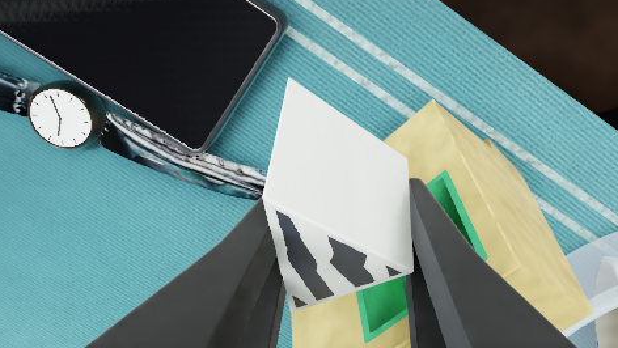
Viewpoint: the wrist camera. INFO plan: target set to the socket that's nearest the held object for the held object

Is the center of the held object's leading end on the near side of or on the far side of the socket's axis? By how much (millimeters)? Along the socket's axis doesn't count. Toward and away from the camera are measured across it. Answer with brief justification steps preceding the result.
Leading end at (350,235), socket at (408,251)
Gap along the axis ≈ 30.5 mm
Pushed straight in, it lands at (422,271)
Its miss has a component of 21.3 px to the near side
Scale that way ≈ 2.53 px/mm
Offset = 21.3 / 2.53 = 8.4 mm
Answer: near side, 8.4 mm
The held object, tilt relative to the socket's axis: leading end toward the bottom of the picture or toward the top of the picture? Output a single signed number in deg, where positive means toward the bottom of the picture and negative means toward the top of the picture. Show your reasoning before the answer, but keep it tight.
Leading end at (350,235)
30 mm back along its center line: (257,188)
If it were straight, that would be at (257,188)
The difference has a component of 0.6 px toward the bottom of the picture
At about 4.74 px/mm, that's 0.6 / 4.74 = 0.1 mm
Its back end leans asin(0.1 / 30) = 0° that way
Answer: 0
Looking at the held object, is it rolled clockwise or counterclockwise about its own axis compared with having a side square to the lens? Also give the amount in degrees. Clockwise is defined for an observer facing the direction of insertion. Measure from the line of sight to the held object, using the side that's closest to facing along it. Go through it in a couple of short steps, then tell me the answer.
Across its leading end, its midline runs from (347,295) to (353,185)
Square to the camera, that would run from (325,292) to (373,183)
So it's rolled about 33° counterclockwise
Answer: counterclockwise, 33°
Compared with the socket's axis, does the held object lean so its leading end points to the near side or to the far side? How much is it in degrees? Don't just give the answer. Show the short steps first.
If it were straight, the held object would be seen about 51° from end-on
It's seen about 51° from end-on
Its back end leans 51 - 51 = 0°
Answer: 0°
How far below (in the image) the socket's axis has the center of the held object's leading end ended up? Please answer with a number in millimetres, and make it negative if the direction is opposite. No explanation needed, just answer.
3.3
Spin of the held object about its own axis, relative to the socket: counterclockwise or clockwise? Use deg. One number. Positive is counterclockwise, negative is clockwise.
-16
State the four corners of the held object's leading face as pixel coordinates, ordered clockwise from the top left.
(305,209), (408,158), (415,273), (291,313)
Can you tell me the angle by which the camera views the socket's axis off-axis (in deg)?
44°
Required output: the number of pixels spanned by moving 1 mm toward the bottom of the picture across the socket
3.4
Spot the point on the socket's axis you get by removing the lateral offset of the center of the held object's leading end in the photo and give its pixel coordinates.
(338,214)
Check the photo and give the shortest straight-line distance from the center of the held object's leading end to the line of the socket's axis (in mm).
9.0 mm
